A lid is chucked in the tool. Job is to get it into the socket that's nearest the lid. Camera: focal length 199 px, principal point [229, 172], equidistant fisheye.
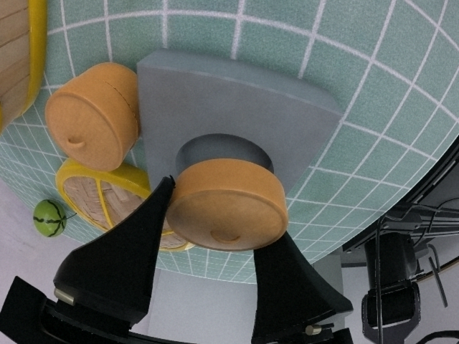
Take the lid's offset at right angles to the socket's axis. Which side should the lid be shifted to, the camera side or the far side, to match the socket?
The far side, 2.8 mm.

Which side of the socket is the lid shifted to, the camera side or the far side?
The camera side, 2.8 mm.

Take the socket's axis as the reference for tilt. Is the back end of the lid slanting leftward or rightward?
It slants rightward.

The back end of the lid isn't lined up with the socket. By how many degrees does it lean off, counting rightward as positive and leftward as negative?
+2°

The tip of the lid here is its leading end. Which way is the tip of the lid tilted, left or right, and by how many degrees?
Left, 2 degrees

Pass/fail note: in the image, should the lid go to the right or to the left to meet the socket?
To the left

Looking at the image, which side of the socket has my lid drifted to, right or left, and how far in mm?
Right, 5.2 mm

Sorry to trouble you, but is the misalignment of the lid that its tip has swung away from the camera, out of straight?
Yes

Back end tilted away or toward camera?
toward

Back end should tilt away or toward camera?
away
